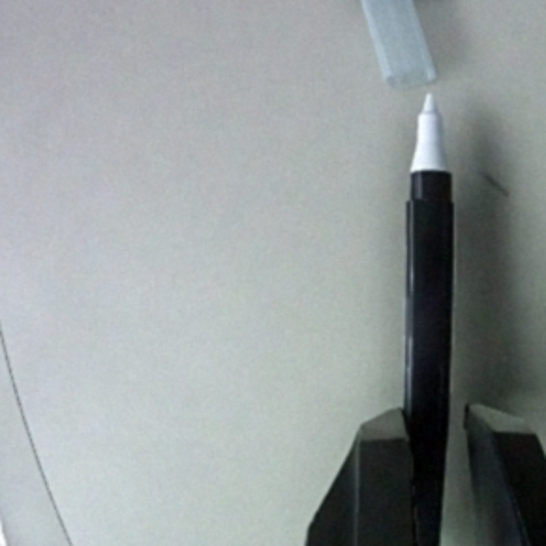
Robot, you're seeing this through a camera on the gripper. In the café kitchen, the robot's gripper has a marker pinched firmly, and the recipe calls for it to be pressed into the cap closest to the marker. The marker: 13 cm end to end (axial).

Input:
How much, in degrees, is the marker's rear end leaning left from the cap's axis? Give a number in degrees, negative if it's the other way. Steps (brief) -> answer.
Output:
Leading end at x=430, y=92
50 mm back along its center line: x=429, y=334
If it were straight, that would be at x=487, y=329
The difference has a component of 57.8 px left
At about 4.92 px/mm, that's 57.8 / 4.92 = 11.7 mm
Its rear end leans asin(11.7 / 50) = 14° that way, so its leading end points right
Answer: 14
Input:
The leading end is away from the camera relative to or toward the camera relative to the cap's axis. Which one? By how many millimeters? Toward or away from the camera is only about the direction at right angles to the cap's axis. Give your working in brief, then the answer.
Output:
Leading end at x=430, y=92, cap at x=411, y=78
Gap along the axis ≈ 5.6 mm
Pushed straight in, it lands at x=423, y=68
Its miss has a component of 6.7 px toward the camera
Scale that way ≈ 1.67 px/mm
Offset = 6.7 / 1.67 = 4.0 mm
Answer: Toward, 4.0 mm
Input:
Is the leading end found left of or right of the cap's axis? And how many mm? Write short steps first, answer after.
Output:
Leading end at x=430, y=92, cap at x=411, y=78
Gap along the axis ≈ 5.6 mm
Pushed straight in, it lands at x=423, y=68
Its miss has a component of 14.6 px right
Scale that way ≈ 4.83 px/mm
Offset = 14.6 / 4.83 = 3.0 mm
Answer: Right, 3.0 mm
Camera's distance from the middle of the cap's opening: 11.1 cm
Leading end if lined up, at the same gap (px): x=417, y=101
